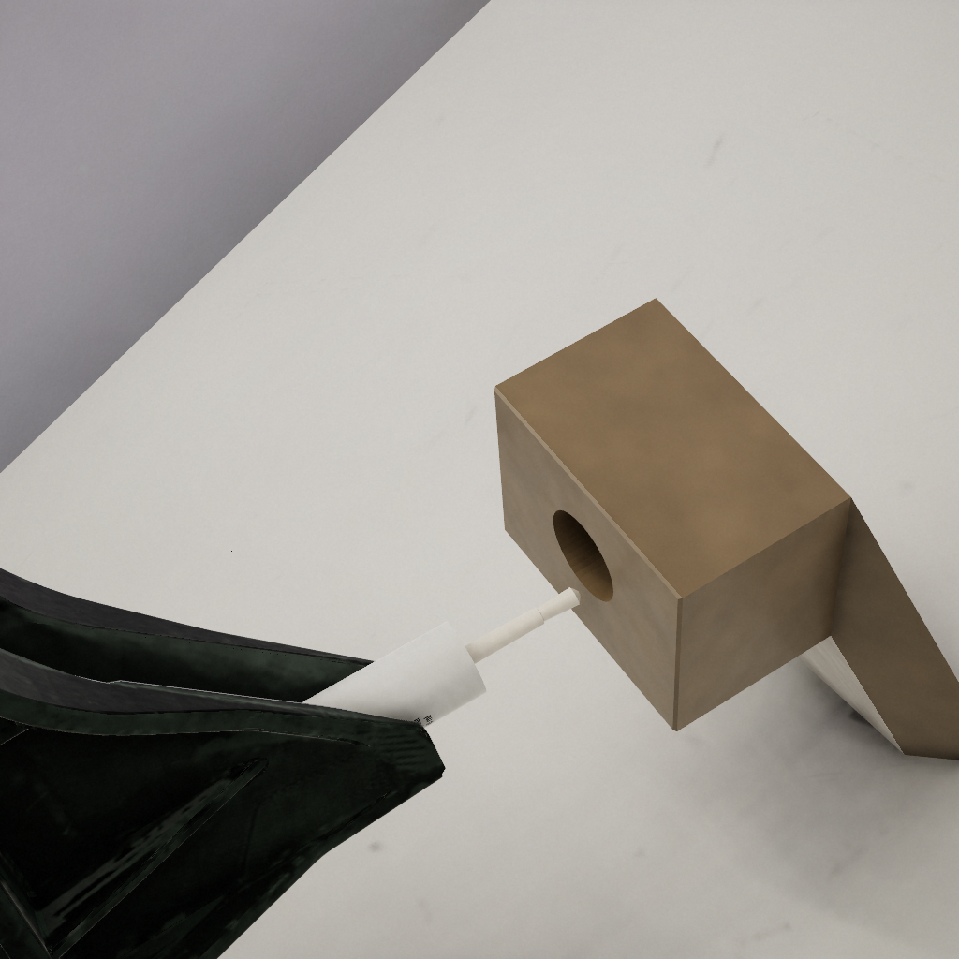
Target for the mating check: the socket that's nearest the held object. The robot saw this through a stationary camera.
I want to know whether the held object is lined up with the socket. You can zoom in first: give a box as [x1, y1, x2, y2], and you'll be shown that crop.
[310, 360, 750, 800]
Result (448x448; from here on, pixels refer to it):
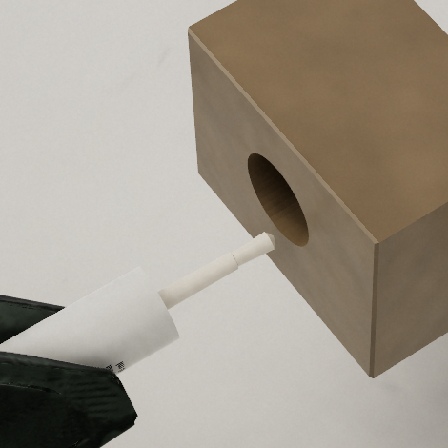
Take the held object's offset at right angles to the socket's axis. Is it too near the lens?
No
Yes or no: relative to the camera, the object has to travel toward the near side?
Yes
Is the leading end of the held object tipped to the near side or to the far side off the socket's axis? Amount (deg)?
near side, 9°
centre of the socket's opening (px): (277, 200)
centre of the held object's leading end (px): (273, 237)
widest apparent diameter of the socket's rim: 106 px
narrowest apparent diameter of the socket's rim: 34 px
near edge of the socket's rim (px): (292, 190)
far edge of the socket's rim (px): (263, 208)
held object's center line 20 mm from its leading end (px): (181, 290)
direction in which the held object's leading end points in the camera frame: [0.87, -0.48, 0.15]
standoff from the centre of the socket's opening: 0.0022 m
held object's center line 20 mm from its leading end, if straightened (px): (185, 290)
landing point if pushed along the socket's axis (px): (283, 232)
